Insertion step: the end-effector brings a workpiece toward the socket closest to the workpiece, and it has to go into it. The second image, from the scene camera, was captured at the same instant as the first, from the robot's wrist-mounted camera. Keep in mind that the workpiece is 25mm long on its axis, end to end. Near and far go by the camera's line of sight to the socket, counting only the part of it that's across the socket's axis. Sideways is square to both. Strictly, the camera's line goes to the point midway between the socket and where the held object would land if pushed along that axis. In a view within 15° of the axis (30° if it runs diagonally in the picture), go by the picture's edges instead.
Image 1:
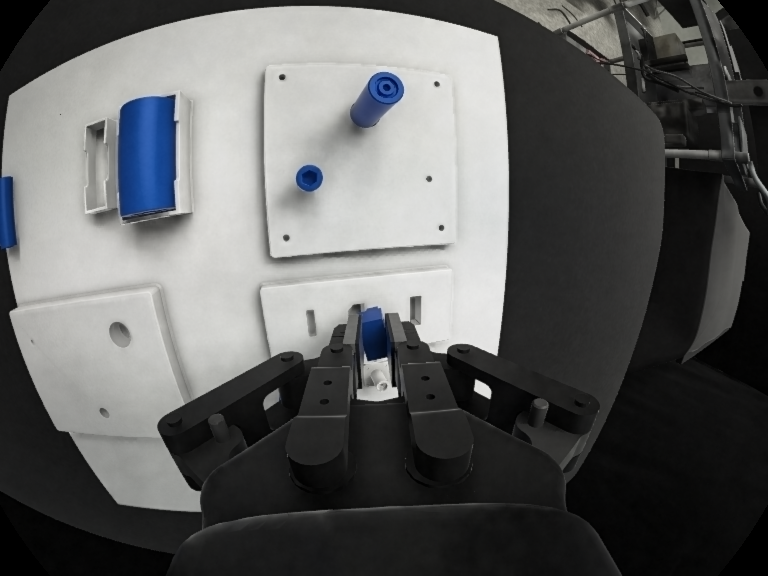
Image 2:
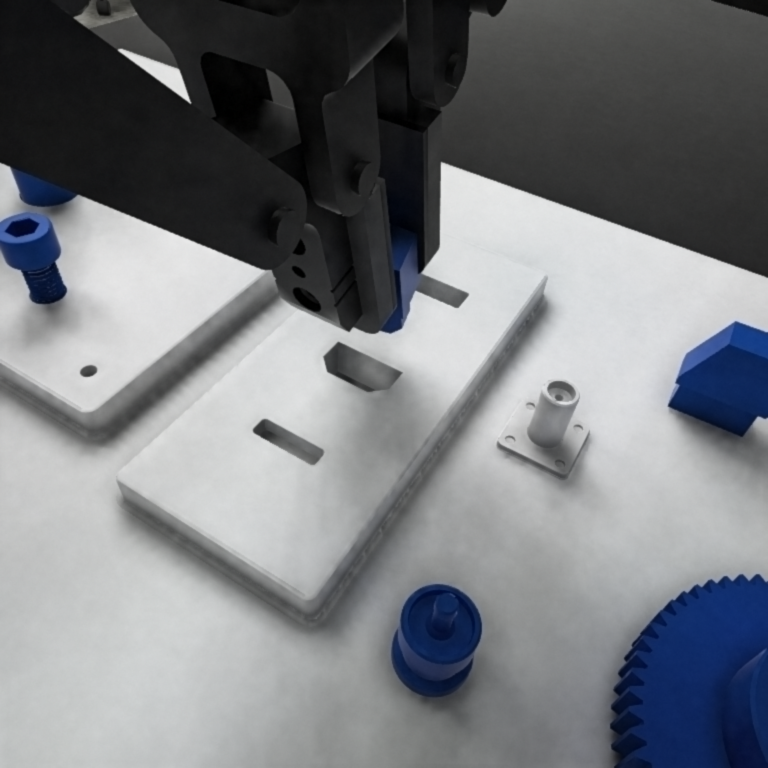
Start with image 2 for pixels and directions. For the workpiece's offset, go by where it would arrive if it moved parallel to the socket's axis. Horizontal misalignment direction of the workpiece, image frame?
right

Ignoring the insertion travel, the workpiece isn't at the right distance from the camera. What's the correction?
Bring it closer to the camera.

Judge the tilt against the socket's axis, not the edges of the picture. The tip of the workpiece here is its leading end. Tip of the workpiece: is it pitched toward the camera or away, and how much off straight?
Away, 11.4°

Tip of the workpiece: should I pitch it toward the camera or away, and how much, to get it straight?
Toward, 11.4°

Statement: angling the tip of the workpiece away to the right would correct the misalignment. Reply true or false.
false

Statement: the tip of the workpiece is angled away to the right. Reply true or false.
true
